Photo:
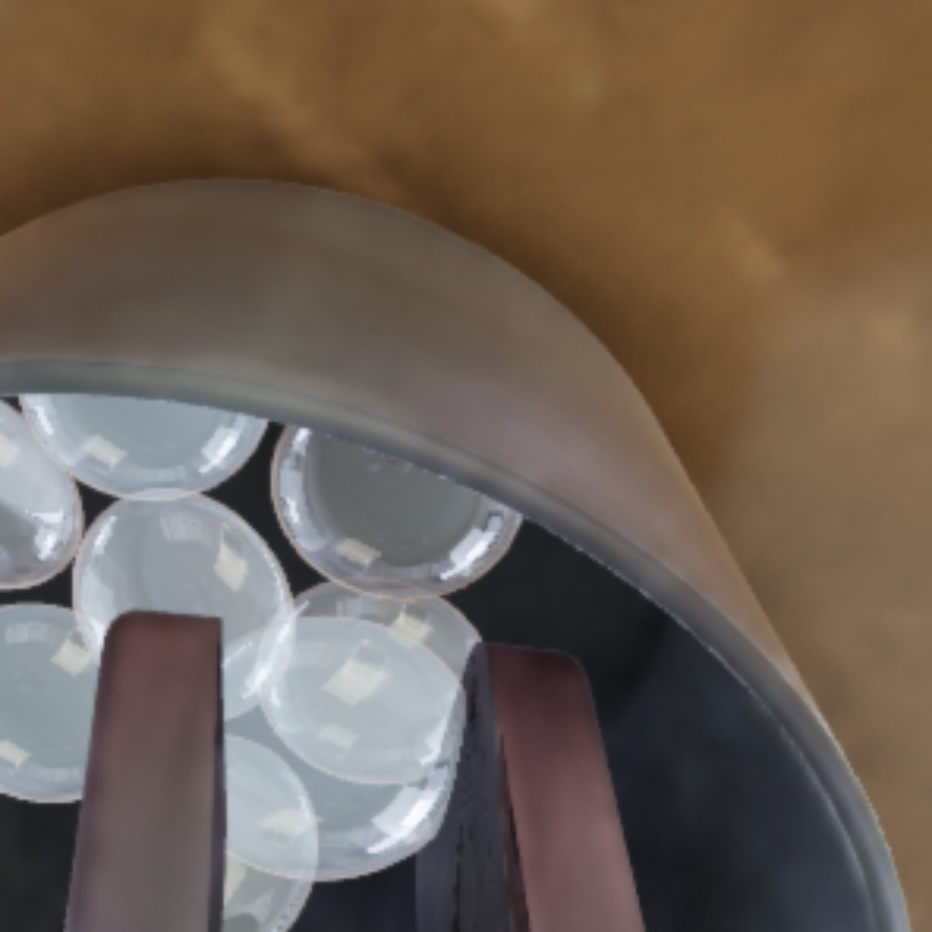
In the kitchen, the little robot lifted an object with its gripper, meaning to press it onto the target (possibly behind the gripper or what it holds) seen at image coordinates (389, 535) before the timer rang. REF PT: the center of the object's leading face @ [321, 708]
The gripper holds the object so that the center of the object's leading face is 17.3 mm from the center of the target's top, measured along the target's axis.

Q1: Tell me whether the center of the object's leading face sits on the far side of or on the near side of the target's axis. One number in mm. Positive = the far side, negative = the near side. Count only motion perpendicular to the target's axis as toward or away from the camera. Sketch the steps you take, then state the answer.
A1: Leading end at [321, 708], target at [389, 535]
Gap along the axis ≈ 17.3 mm
Pushed straight on, it lands at [354, 538]
Its miss has a component of 9.6 px to the far side
Scale that way ≈ 10.95 px/mm
Offset = 9.6 / 10.95 = 0.9 mm
=> 0.9
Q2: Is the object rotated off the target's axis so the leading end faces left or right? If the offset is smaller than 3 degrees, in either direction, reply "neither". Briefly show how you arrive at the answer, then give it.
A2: Leading end at [321, 708]
10 mm back along its center line: [327, 831]
If it were straight, that would be at [297, 829]
The difference has a component of 29.5 px right
At about 17.0 px/mm, that's 29.5 / 17.0 = 1.7 mm
Its rear end leans asin(1.7 / 10) = 10° that way, so its leading end points left
=> left
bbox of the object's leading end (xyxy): [180, 599, 461, 809]
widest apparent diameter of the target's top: 158 px
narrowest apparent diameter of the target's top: 124 px
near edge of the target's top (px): [401, 471]
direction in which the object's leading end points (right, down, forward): [-0.04, -0.47, 0.88]
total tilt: 10 degrees
